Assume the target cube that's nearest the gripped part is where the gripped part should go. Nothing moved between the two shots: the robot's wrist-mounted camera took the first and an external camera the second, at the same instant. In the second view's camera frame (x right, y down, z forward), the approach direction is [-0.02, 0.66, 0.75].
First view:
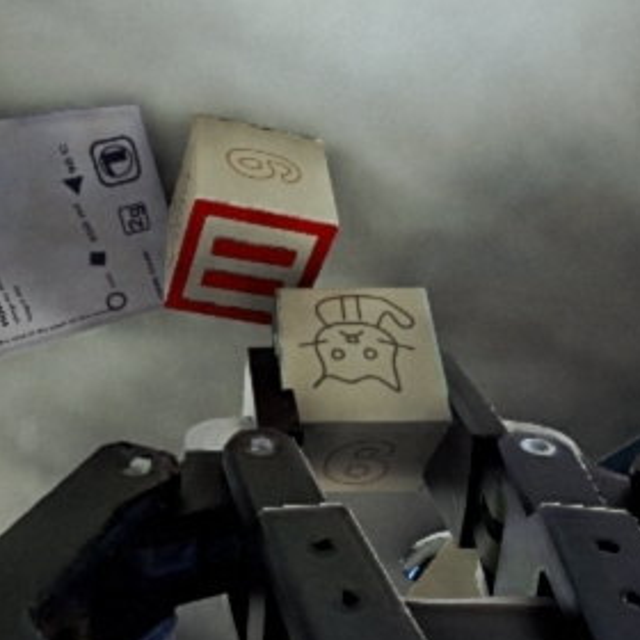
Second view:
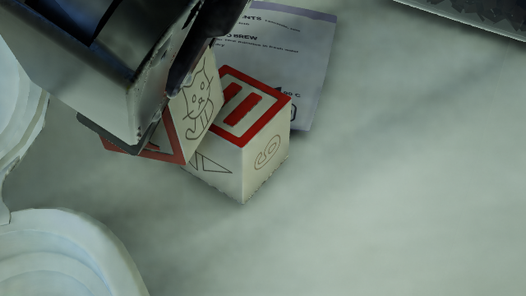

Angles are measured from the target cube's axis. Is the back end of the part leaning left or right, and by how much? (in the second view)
Left, 8°
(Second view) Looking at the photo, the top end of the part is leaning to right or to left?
left
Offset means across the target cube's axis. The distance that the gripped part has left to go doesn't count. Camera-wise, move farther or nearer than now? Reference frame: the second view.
Farther
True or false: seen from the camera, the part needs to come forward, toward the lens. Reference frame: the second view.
False
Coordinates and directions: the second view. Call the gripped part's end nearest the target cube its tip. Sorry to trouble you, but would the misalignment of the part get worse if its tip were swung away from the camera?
No
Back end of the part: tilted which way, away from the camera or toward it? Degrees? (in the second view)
Away from the camera, 5°
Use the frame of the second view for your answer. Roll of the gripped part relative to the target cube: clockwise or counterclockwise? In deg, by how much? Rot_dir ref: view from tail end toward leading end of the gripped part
Counterclockwise, 15 degrees
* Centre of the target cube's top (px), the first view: [248, 269]
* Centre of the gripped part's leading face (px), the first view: [341, 329]
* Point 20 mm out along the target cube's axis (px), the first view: [253, 341]
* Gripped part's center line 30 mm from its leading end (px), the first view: [358, 459]
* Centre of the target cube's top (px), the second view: [232, 102]
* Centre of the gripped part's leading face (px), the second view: [166, 125]
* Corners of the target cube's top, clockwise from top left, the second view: [171, 109], [224, 62], [292, 96], [242, 148]
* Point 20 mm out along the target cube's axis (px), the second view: [231, 58]
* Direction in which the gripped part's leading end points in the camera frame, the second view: [0.13, 0.70, 0.70]
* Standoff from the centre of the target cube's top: 3 mm
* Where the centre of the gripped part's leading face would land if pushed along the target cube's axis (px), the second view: [166, 130]
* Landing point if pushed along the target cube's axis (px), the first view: [339, 321]
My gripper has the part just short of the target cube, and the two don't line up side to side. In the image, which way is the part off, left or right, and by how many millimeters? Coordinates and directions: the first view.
Right, 17 mm
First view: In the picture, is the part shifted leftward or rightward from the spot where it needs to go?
It's shifted rightward.
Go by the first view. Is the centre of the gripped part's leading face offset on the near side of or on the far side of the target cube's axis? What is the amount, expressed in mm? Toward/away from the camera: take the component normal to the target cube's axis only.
Far side, 18 mm
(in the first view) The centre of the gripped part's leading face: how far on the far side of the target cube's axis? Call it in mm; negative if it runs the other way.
18
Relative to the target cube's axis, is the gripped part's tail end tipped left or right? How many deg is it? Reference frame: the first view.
Left, 2 degrees
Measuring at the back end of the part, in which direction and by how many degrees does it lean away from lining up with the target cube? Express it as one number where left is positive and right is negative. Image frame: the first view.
+2°
